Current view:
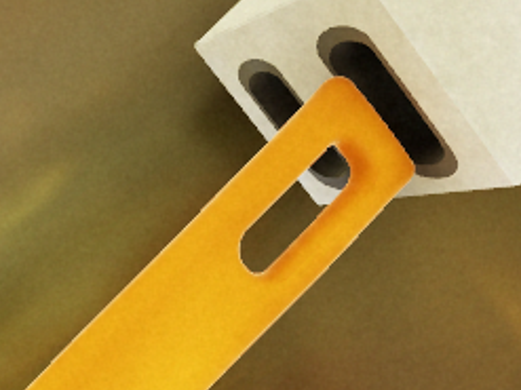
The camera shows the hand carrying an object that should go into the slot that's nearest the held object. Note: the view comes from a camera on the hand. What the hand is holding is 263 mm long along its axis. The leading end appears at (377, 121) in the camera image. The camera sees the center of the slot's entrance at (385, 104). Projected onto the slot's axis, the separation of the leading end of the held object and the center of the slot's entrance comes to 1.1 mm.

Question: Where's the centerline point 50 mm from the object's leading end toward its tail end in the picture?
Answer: (169, 341)
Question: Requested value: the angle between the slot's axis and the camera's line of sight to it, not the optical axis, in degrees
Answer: 57 deg
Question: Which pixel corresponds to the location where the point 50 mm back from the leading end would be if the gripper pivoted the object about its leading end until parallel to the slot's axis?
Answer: (164, 338)
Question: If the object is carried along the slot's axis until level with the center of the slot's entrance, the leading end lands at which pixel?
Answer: (381, 116)
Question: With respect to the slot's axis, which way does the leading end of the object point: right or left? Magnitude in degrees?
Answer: Left, 1 deg
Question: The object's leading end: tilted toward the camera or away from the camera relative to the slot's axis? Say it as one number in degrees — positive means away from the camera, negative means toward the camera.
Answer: 1
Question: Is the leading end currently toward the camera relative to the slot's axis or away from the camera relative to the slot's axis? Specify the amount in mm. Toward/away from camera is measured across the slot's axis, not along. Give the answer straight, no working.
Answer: Away, 3.2 mm
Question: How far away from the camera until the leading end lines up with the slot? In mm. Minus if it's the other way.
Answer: -3.2
